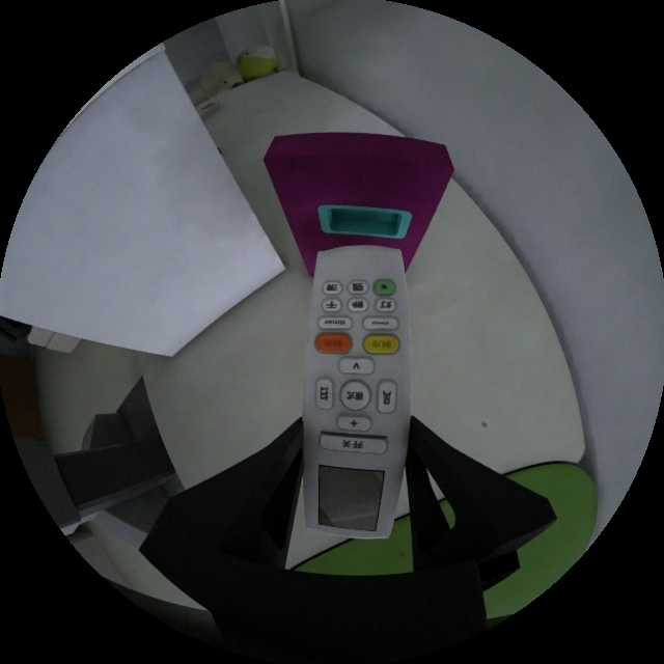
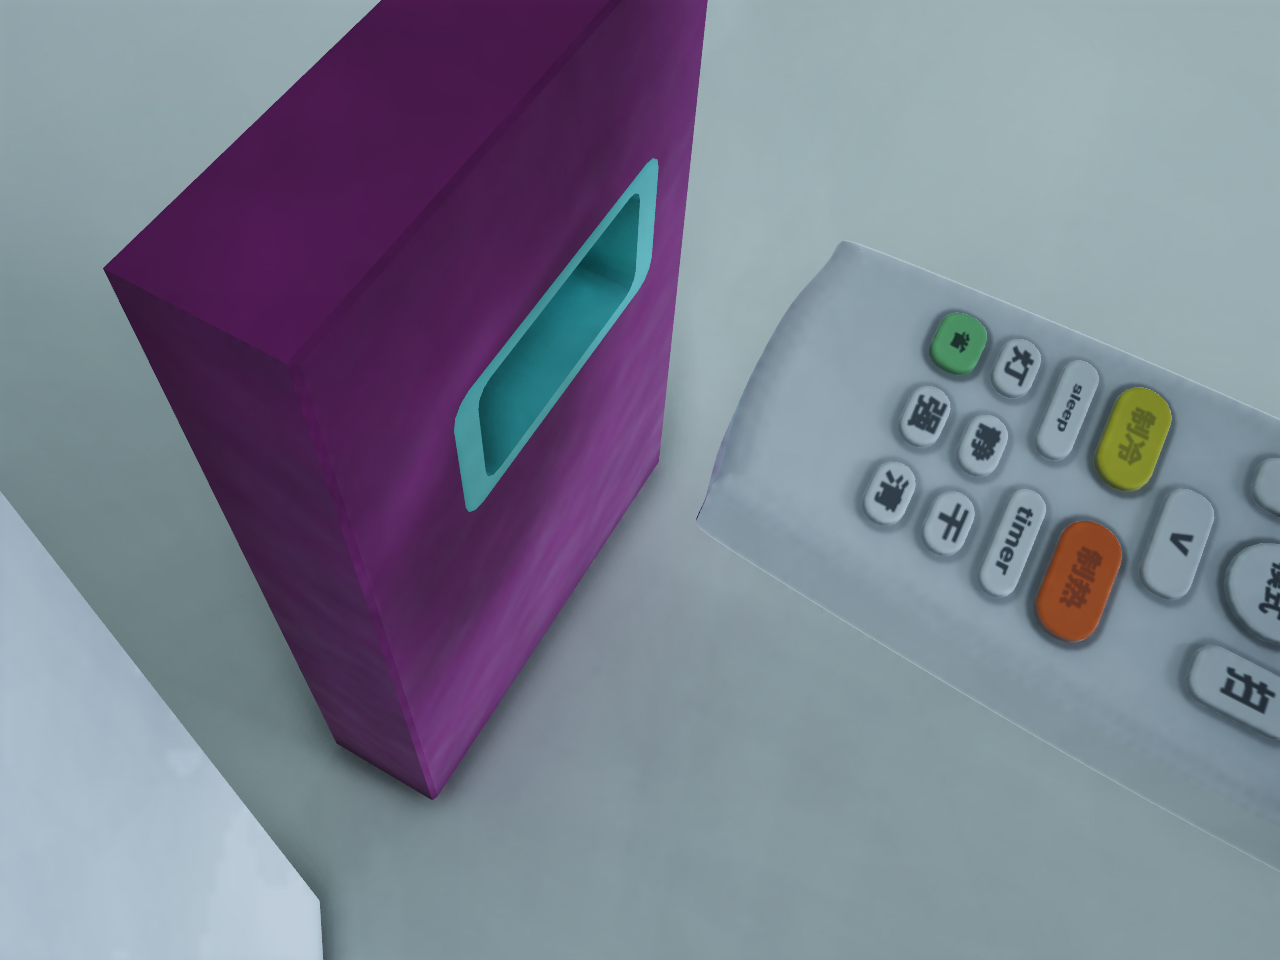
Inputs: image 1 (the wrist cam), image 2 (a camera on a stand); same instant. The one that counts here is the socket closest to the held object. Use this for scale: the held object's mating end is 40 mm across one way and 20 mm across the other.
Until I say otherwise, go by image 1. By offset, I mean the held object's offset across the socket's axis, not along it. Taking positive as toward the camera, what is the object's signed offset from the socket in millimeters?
+12.6 mm
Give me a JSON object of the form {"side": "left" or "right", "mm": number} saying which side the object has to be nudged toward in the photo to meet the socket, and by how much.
{"side": "right", "mm": 1.1}
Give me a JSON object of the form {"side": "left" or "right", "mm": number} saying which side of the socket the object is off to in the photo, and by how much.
{"side": "left", "mm": 1.1}
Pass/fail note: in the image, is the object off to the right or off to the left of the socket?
Off to the left
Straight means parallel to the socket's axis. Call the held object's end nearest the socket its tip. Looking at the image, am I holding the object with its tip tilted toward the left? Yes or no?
Yes
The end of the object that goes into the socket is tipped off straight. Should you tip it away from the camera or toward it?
away
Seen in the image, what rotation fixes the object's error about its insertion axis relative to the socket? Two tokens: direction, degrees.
clockwise 7
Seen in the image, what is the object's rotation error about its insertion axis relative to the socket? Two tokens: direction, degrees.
anticlockwise 7
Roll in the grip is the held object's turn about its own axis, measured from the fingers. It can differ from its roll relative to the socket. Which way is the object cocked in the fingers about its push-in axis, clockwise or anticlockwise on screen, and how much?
anticlockwise, 8°
